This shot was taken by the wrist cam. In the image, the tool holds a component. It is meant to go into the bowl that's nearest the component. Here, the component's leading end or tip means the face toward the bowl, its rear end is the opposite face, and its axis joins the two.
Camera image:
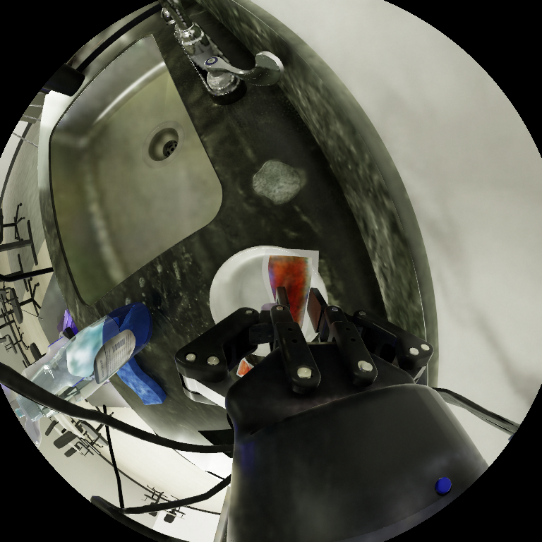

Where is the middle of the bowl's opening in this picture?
(267, 307)

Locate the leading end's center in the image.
(285, 301)

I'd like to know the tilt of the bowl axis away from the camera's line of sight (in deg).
23

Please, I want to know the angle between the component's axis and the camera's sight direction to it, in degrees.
24

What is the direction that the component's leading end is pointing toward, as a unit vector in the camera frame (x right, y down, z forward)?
[-0.03, -0.26, 0.96]

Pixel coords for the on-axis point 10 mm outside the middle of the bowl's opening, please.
(265, 311)

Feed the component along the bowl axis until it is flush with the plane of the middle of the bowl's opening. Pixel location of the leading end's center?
(285, 296)

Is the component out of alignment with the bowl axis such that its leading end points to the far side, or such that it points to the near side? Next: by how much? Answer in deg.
2 degrees to the near side

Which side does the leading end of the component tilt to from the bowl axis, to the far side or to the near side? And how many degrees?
2 degrees to the near side

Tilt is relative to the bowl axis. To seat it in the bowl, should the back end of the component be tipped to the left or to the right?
left

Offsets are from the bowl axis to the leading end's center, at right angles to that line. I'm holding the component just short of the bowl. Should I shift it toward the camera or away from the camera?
I should shift it away from the camera.

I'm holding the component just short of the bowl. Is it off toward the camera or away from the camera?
It's off toward the camera.
